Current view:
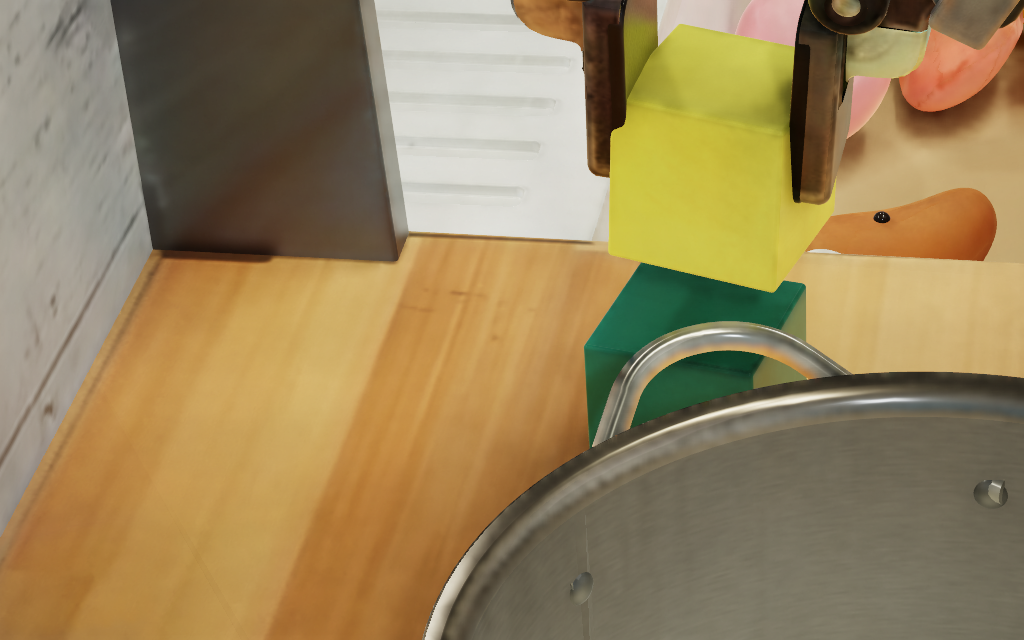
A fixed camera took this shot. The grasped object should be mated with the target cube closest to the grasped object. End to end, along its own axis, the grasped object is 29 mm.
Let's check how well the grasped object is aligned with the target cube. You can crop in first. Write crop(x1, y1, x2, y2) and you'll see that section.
crop(470, 40, 1000, 570)
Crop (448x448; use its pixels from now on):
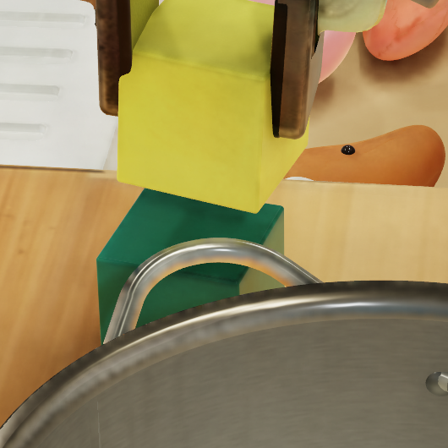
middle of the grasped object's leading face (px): (213, 163)
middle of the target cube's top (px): (191, 231)
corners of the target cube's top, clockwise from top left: (146, 181), (285, 204), (238, 283), (93, 258)
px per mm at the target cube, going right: 5.1
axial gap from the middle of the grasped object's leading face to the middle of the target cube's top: 14 mm
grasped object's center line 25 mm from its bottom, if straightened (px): (210, 50)
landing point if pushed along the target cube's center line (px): (214, 225)

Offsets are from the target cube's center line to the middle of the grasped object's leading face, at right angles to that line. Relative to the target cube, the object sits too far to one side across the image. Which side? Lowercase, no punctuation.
right

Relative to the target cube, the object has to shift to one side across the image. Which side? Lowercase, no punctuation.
left

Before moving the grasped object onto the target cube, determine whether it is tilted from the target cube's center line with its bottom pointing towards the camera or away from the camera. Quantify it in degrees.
towards, 1 degree

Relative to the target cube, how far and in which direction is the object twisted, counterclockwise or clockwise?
It's twisted 2° clockwise.

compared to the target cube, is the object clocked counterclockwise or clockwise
clockwise

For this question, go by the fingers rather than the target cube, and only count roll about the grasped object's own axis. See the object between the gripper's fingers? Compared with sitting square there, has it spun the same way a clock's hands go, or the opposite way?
It has spun the same way as a clock's hands, by 9°.

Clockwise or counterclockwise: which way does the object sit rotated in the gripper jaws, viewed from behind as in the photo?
Clockwise

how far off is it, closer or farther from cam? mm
farther, 2 mm

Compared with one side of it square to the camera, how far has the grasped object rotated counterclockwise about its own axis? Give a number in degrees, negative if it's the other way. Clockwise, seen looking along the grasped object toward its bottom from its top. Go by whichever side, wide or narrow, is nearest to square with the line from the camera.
-20

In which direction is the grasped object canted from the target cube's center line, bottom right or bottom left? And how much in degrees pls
left, 3 degrees

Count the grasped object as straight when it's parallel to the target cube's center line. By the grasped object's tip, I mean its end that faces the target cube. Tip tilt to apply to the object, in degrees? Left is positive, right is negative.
-3°
